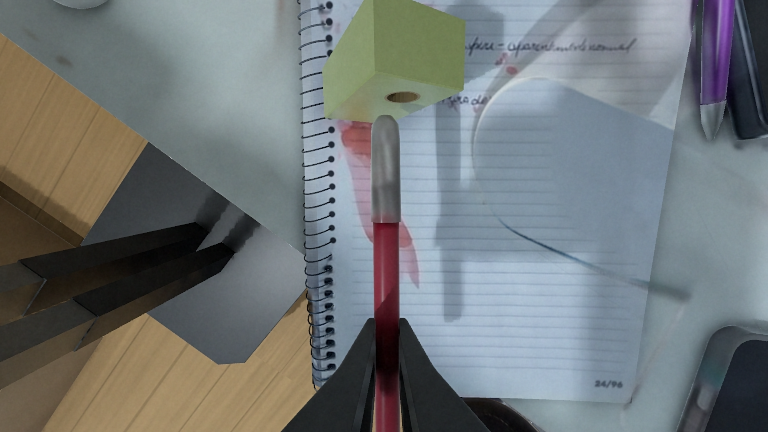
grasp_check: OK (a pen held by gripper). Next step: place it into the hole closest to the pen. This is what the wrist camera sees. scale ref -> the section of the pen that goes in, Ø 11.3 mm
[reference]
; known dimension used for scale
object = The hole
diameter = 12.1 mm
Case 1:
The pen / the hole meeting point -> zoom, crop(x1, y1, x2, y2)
crop(280, 60, 460, 240)
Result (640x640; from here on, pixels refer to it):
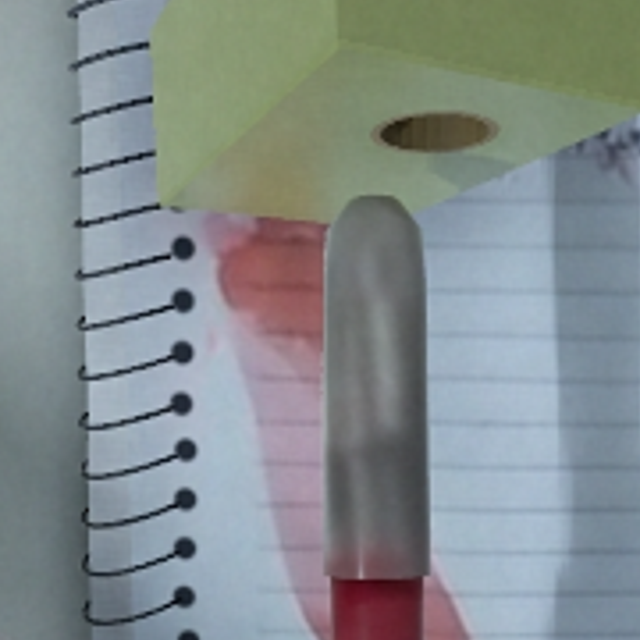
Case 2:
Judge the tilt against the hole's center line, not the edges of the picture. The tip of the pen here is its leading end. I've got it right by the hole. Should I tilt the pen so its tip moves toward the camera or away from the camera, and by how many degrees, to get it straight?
Tip toward the camera, 5°
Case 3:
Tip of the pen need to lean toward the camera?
Yes
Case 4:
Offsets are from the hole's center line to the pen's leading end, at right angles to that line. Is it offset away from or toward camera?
Toward
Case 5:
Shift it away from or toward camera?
Away
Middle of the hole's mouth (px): (434, 133)
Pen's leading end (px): (374, 198)
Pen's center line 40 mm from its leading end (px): (377, 568)
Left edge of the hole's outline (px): (379, 135)
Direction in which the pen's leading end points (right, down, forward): [-0.01, -1.00, -0.06]
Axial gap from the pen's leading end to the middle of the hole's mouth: 7.6 mm
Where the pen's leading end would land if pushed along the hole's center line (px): (373, 123)
